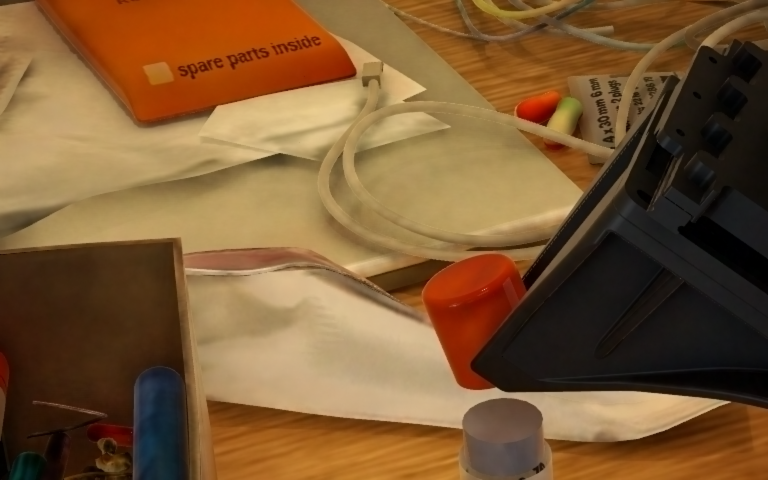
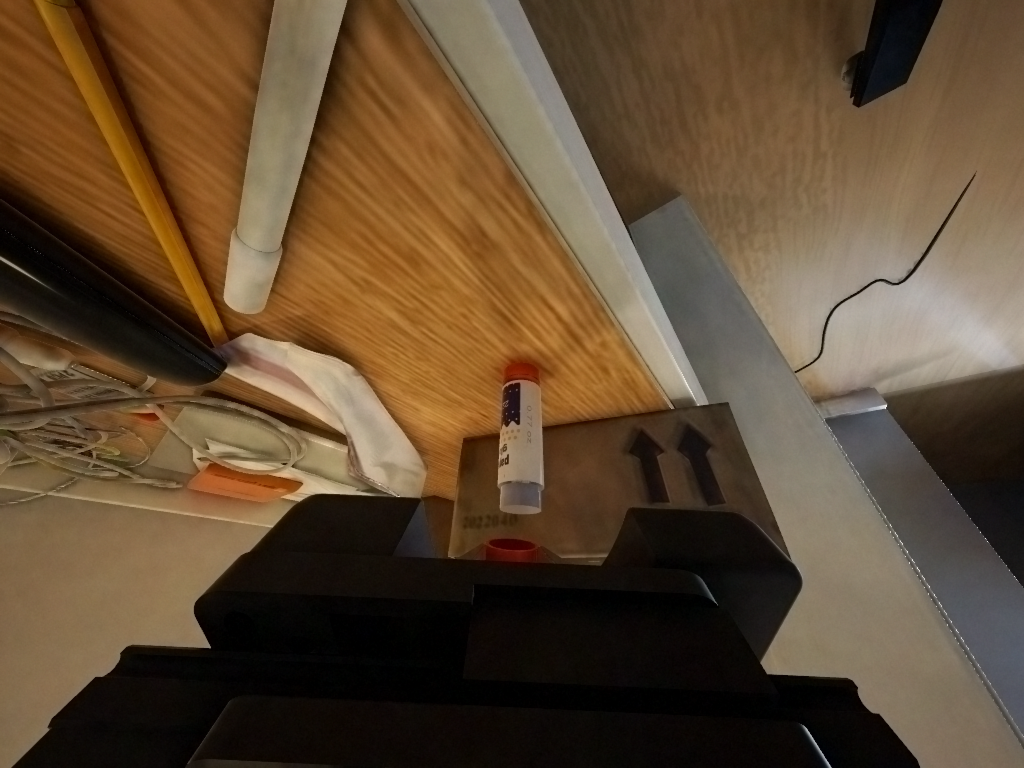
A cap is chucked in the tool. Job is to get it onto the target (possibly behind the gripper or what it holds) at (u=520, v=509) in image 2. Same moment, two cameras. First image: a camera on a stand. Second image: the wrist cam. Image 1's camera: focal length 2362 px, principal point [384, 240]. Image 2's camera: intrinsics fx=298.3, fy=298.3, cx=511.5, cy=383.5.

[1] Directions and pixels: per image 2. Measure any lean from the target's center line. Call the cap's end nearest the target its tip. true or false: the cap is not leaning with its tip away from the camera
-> true
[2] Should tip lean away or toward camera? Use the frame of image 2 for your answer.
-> away
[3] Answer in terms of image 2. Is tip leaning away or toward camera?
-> toward
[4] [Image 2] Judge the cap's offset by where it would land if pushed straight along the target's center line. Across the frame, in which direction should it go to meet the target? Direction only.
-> right
